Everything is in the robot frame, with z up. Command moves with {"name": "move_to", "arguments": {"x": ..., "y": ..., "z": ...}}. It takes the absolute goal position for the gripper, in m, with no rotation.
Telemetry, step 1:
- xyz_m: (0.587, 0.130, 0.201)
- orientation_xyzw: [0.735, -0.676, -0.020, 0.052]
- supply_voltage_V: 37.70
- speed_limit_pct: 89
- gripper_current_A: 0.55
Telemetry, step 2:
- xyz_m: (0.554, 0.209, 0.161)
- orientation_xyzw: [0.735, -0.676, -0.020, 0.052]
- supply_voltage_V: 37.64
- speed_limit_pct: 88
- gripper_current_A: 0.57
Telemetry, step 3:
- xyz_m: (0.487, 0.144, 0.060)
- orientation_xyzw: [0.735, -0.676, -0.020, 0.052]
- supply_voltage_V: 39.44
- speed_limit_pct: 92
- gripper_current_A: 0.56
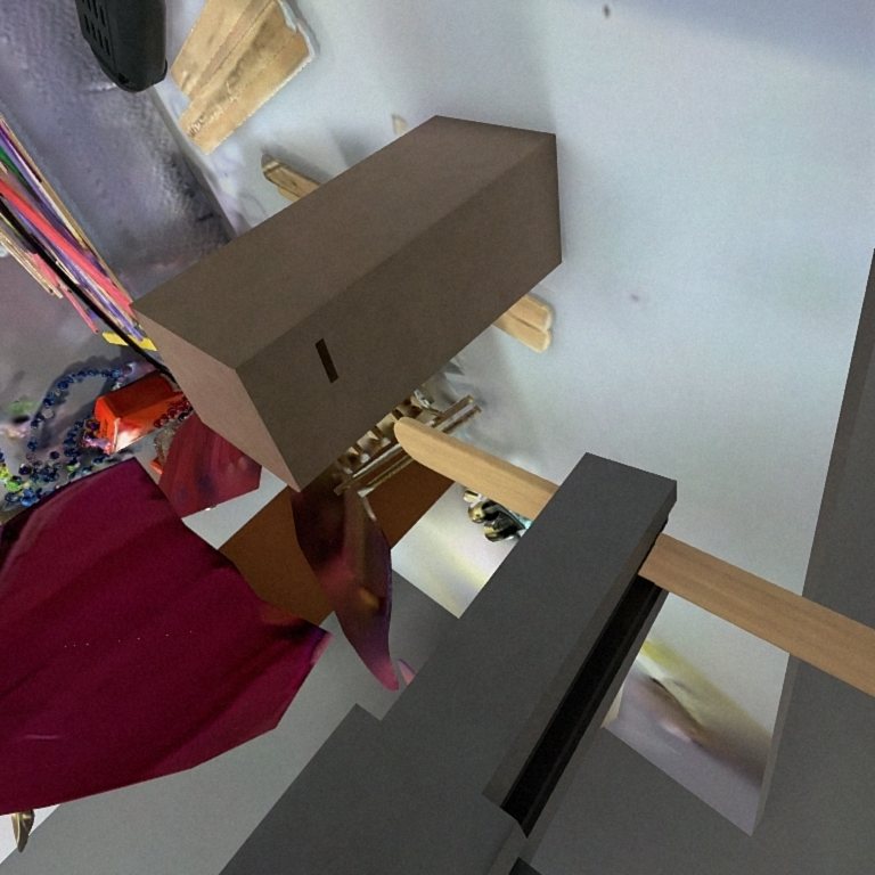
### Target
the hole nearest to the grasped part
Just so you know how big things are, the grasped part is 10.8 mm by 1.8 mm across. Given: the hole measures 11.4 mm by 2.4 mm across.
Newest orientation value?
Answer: [0.735, -0.676, -0.020, 0.052]
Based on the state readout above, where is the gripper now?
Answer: (0.487, 0.144, 0.060)
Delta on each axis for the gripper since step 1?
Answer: (-0.100, 0.014, -0.141)
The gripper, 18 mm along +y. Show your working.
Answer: Now at (0.487, 0.144, 0.060)
Move by (0.000, 0.018, 0.000)
x: 0.487 + 0.000 = 0.487
y: 0.144 + 0.018 = 0.162
z: 0.060 + 0.000 = 0.060
Answer: {"name": "move_to", "arguments": {"x": 0.487, "y": 0.162, "z": 0.060}}
